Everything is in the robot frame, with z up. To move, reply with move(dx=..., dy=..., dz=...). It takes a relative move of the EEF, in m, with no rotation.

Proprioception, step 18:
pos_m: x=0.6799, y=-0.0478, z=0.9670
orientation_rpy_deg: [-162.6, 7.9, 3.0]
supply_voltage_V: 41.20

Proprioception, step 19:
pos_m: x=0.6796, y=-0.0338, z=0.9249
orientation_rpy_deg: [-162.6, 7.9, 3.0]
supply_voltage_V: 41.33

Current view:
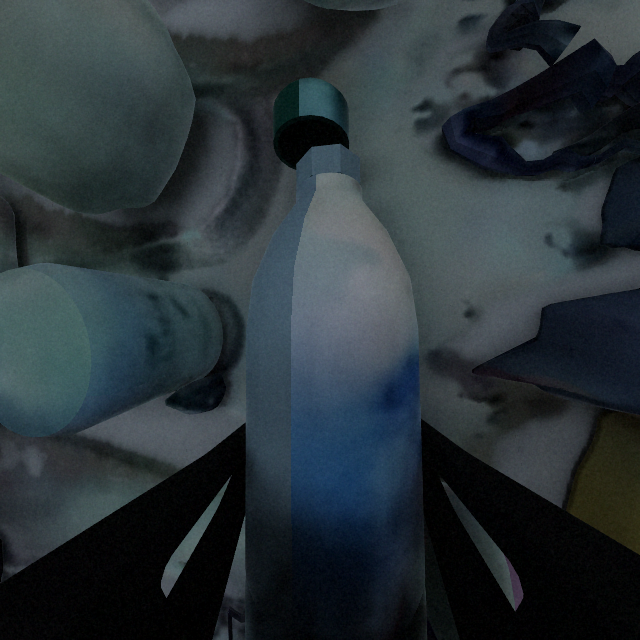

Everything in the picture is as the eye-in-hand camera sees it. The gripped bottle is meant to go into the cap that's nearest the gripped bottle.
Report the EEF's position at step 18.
x=0.6799, y=-0.0478, z=0.9670
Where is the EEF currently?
x=0.6796, y=-0.0338, z=0.9249
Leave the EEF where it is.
move(dx=0.0000, dy=0.0000, dz=0.0000)
